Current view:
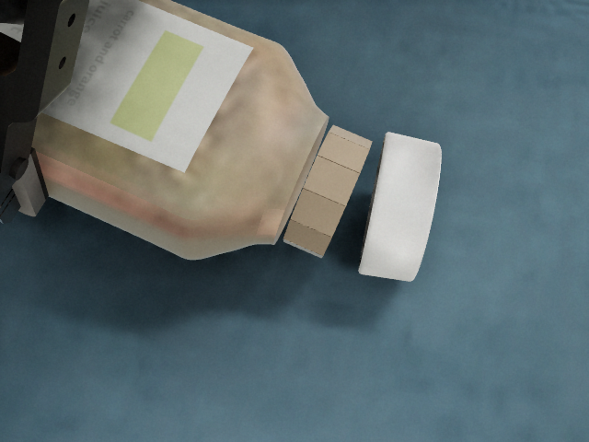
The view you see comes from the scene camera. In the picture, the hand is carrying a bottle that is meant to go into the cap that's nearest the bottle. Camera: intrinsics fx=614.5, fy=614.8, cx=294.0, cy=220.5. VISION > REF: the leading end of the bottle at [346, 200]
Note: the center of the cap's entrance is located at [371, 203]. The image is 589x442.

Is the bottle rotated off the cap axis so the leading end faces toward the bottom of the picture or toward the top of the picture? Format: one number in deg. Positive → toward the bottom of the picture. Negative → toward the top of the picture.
12.4

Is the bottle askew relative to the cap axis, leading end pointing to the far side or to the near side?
Far side

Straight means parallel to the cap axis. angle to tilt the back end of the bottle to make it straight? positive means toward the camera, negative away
-2.4°
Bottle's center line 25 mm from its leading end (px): [265, 165]
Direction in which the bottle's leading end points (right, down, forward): [0.92, 0.40, -0.04]
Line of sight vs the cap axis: 88.7°
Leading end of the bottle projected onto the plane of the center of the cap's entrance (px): [371, 205]
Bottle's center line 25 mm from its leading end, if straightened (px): [260, 184]
